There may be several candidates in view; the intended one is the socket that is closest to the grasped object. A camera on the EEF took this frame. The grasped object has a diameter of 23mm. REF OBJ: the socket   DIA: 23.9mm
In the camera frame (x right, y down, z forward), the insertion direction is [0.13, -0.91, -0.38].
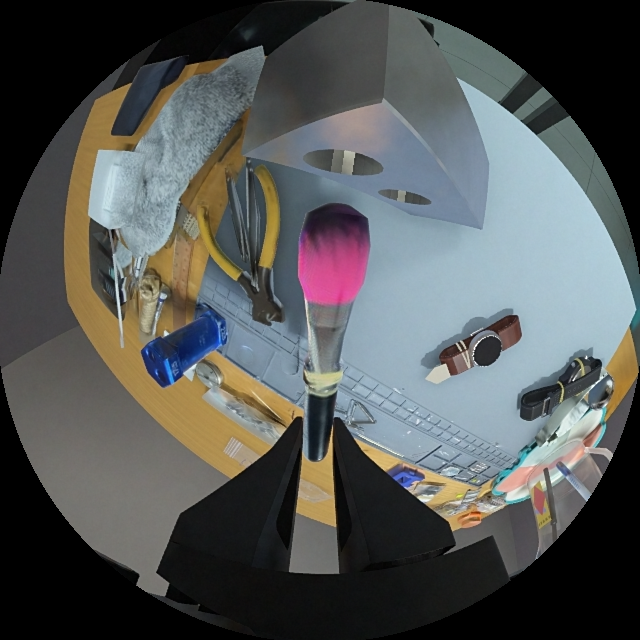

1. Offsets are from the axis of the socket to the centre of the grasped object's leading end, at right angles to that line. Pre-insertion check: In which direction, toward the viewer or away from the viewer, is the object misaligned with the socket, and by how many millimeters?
Away from the viewer, 4.6 mm
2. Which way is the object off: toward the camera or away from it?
Away from the camera, 4.6 mm.
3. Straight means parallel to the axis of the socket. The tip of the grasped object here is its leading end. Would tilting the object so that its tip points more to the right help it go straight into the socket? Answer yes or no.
yes
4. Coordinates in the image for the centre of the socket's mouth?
[343, 164]
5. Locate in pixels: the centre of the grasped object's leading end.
[337, 204]
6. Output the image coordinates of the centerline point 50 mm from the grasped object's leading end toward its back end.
[325, 346]
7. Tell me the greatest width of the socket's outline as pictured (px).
81 px
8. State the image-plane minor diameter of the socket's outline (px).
23 px
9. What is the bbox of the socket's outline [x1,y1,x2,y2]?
[303, 149, 383, 175]
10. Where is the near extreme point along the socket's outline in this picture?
[345, 150]
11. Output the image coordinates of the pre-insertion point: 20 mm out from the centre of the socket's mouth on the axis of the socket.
[334, 226]
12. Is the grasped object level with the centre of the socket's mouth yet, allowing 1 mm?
no
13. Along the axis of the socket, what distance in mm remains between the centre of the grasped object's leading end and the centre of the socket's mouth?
12.7 mm
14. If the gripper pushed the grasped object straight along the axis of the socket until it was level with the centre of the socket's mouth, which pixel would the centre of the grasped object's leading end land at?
[343, 168]
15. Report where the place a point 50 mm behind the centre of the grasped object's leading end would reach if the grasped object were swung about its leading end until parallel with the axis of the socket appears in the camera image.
[317, 344]
